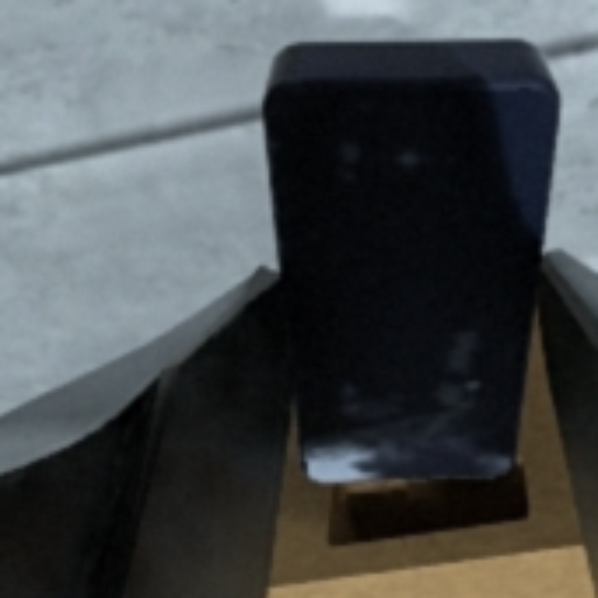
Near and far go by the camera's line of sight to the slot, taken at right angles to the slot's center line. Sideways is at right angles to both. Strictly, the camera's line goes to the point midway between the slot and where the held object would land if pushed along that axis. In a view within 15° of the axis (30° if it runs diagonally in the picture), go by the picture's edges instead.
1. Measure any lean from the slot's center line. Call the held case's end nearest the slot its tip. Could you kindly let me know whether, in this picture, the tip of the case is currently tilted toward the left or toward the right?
The tip is tilted toward the left.
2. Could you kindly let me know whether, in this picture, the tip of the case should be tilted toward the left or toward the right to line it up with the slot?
The tip should be tilted toward the right.
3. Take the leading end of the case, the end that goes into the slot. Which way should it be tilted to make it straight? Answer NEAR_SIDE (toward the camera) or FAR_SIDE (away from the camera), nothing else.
NEAR_SIDE
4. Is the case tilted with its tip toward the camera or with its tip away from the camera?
It's tilted 6.3° with its tip away from the camera.
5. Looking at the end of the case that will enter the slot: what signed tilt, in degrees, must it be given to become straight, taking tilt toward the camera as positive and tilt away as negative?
6.3°
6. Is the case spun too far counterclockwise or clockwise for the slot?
Counterclockwise
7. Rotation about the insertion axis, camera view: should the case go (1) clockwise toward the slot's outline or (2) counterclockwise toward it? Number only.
1
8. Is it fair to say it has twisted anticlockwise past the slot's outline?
Yes
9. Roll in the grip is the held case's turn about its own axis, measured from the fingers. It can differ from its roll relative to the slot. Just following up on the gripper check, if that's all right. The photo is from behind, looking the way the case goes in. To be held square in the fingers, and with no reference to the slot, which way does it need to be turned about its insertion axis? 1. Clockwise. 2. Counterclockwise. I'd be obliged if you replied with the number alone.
1
